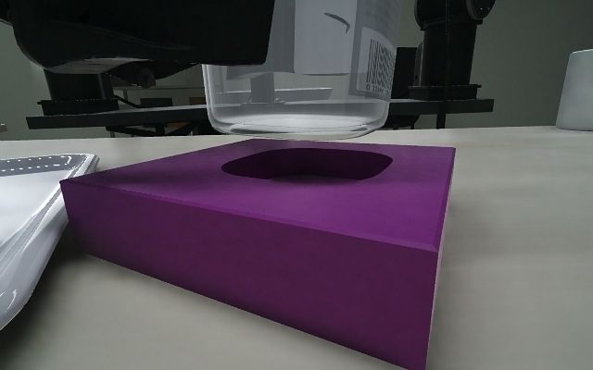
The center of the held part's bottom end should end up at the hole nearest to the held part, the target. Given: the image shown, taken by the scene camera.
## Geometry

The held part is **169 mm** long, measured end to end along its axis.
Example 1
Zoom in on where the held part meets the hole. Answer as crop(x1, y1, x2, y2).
crop(100, 0, 470, 370)
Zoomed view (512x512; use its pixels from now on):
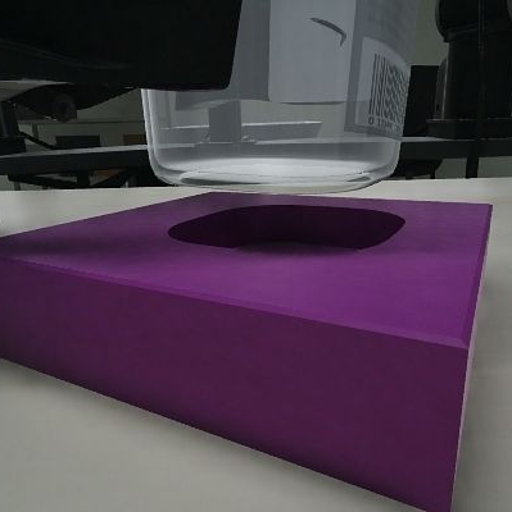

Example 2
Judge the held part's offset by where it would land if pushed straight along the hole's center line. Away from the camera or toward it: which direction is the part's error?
Toward the camera.

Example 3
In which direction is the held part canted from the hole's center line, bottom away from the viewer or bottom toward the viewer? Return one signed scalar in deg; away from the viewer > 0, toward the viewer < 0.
1

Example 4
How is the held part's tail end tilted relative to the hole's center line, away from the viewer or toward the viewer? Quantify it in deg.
toward, 1°

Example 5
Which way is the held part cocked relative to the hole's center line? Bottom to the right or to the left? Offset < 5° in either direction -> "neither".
neither

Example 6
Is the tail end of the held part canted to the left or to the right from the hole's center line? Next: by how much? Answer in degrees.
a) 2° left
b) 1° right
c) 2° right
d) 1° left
c

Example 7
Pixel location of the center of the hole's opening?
(289, 223)

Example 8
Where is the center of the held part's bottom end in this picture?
(277, 179)

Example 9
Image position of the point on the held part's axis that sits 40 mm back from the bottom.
(279, 19)

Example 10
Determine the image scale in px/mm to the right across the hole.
3.4

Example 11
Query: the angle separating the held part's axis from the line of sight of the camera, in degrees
84°

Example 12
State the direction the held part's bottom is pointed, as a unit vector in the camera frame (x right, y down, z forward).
[-0.01, 0.96, 0.29]

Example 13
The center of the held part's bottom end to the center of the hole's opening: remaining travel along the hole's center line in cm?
1.32 cm

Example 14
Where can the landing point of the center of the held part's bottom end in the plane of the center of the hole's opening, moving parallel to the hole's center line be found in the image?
(278, 225)

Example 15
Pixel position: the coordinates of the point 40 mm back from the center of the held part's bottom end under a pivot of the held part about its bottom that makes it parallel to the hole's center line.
(274, 19)
